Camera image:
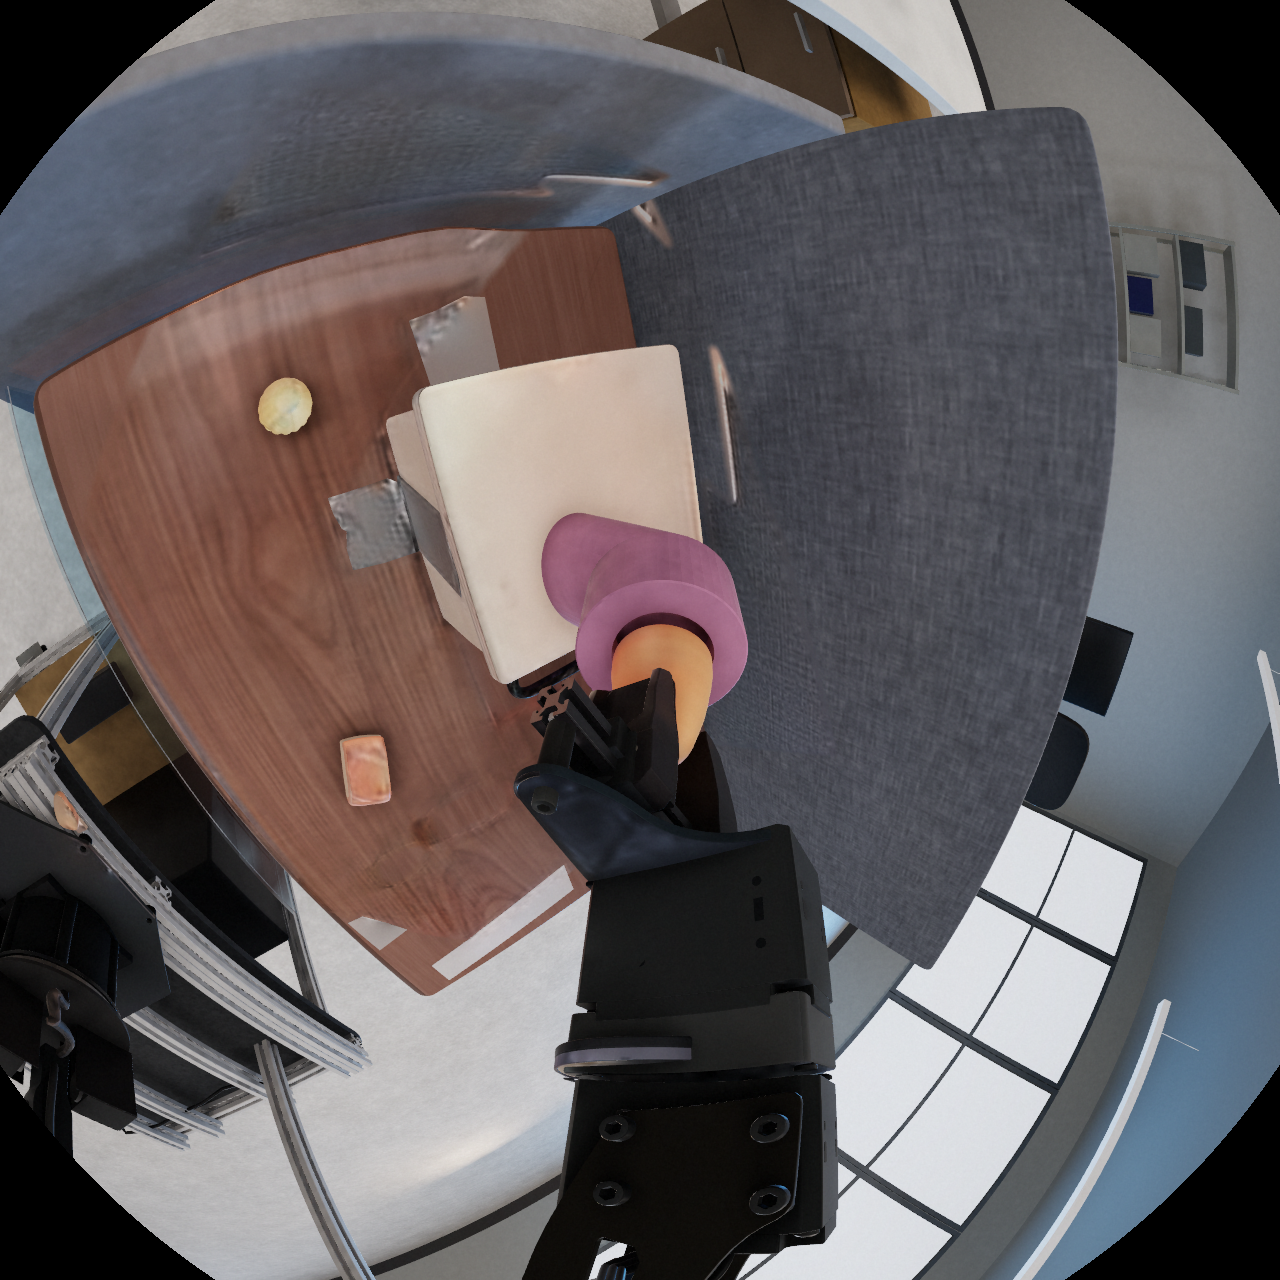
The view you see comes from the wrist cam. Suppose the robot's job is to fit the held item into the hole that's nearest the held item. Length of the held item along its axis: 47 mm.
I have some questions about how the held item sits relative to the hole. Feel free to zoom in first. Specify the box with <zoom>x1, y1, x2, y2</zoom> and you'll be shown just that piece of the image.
<zoom>530, 580, 710, 760</zoom>
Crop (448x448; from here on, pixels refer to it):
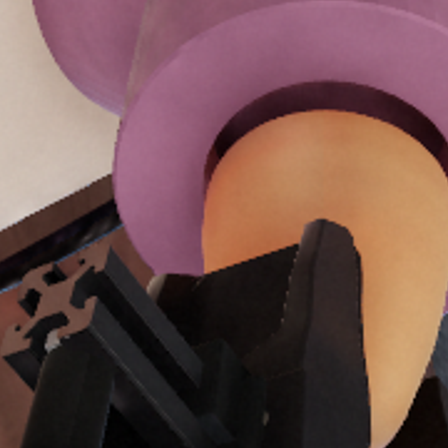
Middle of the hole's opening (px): (327, 190)
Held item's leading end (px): (326, 211)
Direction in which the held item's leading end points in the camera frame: [0.04, -0.59, 0.81]
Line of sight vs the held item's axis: 39°
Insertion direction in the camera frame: [0.03, -0.59, 0.81]
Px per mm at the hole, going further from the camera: 5.4
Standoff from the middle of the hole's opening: 1.9 mm
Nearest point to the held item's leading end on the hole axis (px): (327, 198)
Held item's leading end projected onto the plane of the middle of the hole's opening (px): (326, 203)
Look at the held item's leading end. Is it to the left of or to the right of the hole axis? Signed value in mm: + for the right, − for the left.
-0.2
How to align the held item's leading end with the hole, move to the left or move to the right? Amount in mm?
Right, 0.2 mm
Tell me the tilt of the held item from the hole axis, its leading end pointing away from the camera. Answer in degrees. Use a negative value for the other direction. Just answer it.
0
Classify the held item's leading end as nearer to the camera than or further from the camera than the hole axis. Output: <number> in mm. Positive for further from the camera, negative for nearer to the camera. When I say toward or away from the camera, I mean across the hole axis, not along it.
2.3
